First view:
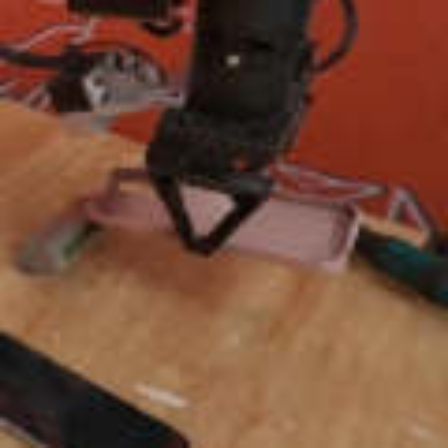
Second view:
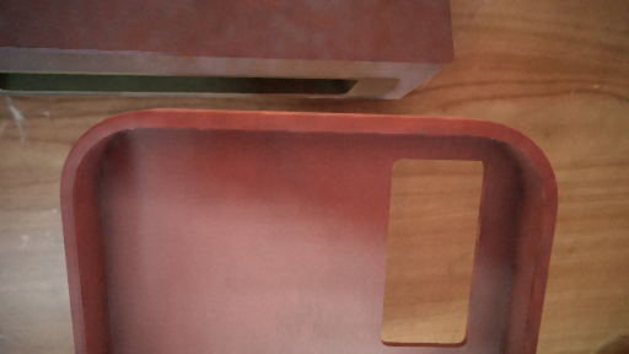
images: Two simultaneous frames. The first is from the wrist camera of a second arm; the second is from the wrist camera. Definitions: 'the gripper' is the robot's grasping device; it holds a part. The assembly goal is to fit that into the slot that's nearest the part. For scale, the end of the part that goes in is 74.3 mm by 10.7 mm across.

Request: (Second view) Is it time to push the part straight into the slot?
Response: Not yet. Tilt the part's tail end 17° toward the camera, pivoting on its leading end. Turn it 11° clockwise, as seen from its tail end. Move the part 22.5 mm left and 28.6 mm away from the camera. Then guide it straight in.
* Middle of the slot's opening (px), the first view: (82, 237)
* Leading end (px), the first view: (99, 191)
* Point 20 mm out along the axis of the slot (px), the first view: (108, 236)
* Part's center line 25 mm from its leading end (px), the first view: (134, 198)
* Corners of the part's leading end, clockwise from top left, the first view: (113, 167), (114, 178), (84, 216), (83, 205)
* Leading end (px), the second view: (313, 113)
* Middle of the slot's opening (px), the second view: (184, 84)
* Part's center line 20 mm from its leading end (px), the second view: (309, 237)
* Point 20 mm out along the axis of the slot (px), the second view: (186, 177)
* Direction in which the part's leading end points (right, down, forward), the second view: [0.03, -0.98, -0.21]
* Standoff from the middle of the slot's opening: 13.4 mm
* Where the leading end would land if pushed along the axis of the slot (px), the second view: (309, 29)
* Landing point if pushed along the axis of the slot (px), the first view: (82, 193)
